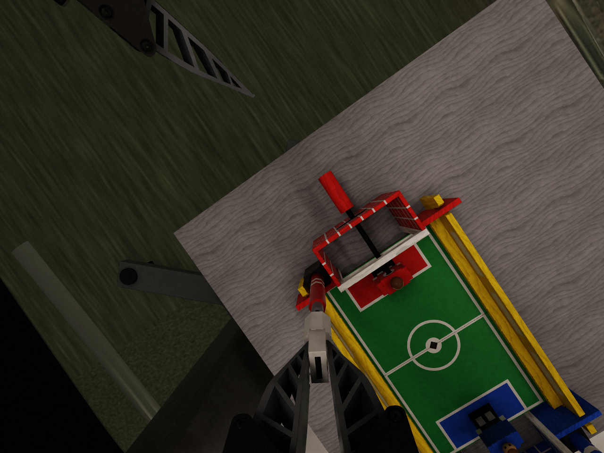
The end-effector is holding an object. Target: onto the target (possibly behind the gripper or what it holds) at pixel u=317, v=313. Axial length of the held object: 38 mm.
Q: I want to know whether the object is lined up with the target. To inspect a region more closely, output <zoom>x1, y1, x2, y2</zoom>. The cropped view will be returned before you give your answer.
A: <zoom>250, 280, 350, 380</zoom>
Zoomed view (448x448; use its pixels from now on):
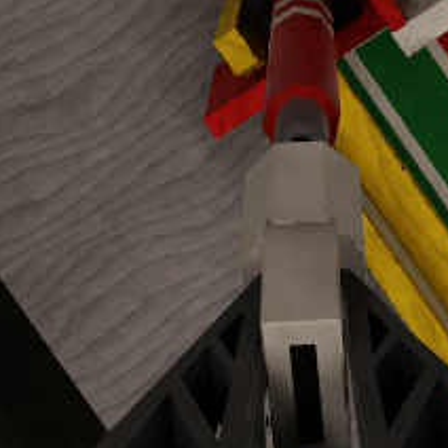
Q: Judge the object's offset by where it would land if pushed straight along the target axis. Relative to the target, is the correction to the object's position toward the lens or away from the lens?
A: Toward the lens
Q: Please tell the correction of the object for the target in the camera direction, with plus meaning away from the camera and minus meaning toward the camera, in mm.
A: -1 mm
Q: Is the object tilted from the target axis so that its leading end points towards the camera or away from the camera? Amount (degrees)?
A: Towards, 14°
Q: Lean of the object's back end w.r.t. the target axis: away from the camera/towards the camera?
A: Away
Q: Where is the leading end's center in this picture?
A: (303, 189)
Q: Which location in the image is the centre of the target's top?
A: (301, 150)
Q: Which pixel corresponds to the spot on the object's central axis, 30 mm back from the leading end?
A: (306, 343)
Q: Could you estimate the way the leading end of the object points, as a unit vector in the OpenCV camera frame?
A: [0.04, -0.31, 0.95]
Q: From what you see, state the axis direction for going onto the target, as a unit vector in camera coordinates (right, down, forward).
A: [0.05, -0.06, 1.00]
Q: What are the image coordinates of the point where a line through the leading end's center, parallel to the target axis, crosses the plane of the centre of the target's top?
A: (303, 154)
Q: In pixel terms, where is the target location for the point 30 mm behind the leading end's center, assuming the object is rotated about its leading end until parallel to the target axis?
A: (303, 287)
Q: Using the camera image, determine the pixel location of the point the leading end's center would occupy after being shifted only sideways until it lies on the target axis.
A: (301, 184)
